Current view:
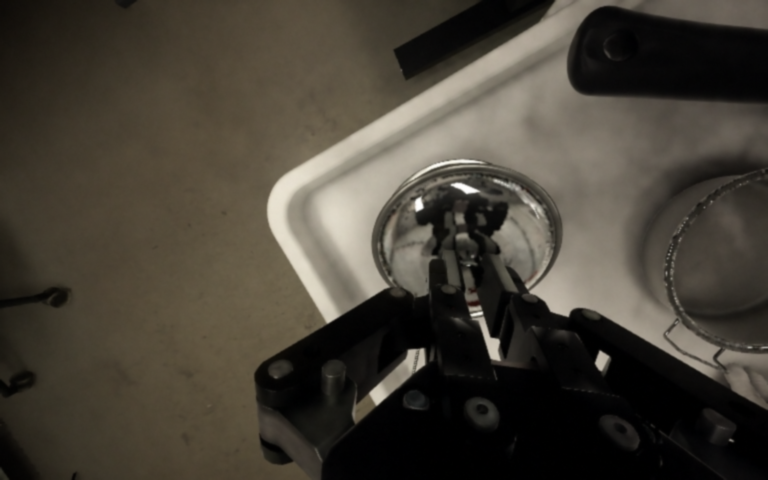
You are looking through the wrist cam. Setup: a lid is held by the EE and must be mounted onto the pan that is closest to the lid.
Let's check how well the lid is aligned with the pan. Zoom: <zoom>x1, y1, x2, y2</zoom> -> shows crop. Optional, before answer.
<zoom>340, 80, 640, 380</zoom>
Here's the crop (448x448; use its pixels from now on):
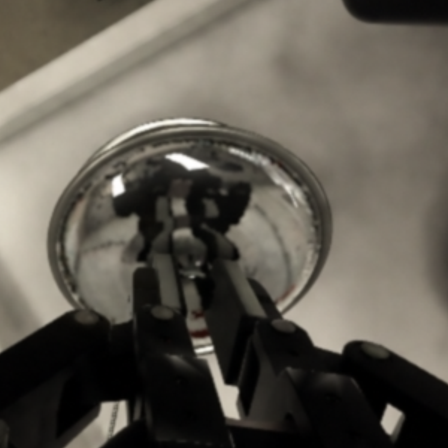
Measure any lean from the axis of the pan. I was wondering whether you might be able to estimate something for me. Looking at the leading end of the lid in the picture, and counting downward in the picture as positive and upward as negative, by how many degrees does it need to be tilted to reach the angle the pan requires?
+24.3°
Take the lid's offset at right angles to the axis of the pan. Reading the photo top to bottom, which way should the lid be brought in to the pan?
Toward the bottom
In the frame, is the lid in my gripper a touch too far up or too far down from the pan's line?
up
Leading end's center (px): [183, 251]
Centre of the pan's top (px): [177, 243]
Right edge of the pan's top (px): [308, 247]
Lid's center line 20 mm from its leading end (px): [190, 289]
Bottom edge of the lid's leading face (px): [171, 344]
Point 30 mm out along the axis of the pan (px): [184, 261]
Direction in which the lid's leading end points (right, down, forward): [0.08, -0.59, 0.80]
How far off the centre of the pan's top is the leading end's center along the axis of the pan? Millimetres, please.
Unclear from nearly end-on: about 22 to 44 mm. A side view would help.
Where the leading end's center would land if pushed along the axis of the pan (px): [177, 235]
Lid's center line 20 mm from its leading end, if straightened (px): [188, 265]
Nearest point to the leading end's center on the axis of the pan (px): [183, 260]
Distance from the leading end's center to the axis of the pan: 3.3 mm
